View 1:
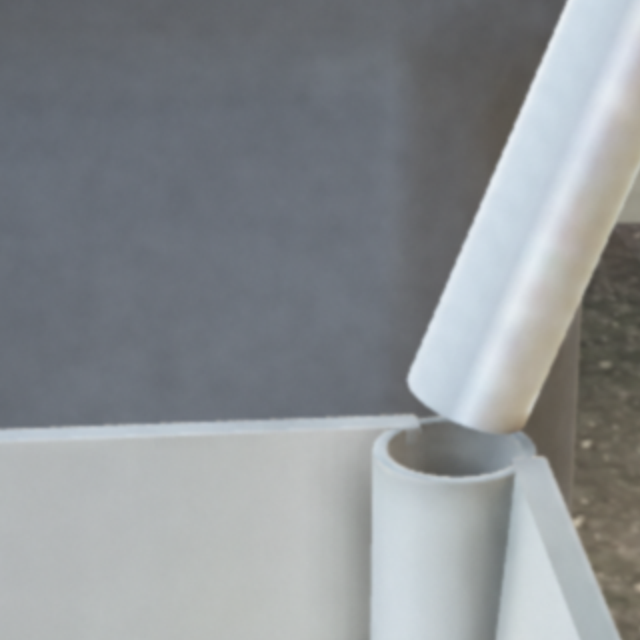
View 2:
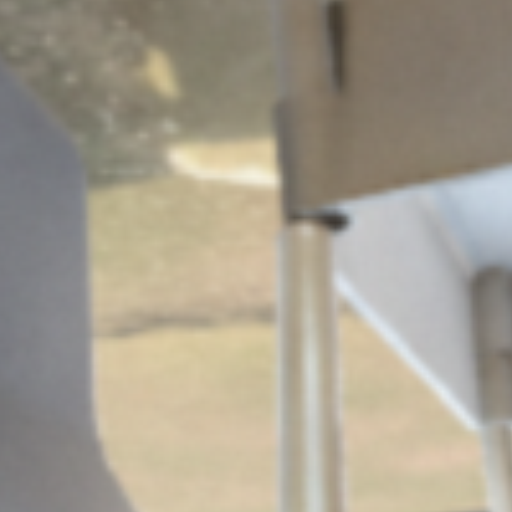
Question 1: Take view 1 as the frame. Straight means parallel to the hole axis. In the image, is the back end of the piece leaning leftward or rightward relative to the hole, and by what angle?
Rightward, 20°
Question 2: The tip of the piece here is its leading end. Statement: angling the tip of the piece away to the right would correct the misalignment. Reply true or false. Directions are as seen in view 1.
true
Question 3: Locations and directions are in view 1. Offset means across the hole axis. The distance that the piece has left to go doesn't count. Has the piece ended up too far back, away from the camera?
Yes
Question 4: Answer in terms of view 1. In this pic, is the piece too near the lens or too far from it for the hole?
Too far
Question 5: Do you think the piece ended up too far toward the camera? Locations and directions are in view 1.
No
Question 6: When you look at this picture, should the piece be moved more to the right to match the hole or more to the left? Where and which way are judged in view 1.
left
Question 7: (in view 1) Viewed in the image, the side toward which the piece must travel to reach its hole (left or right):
Left
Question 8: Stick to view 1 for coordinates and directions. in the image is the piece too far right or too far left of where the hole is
too far right
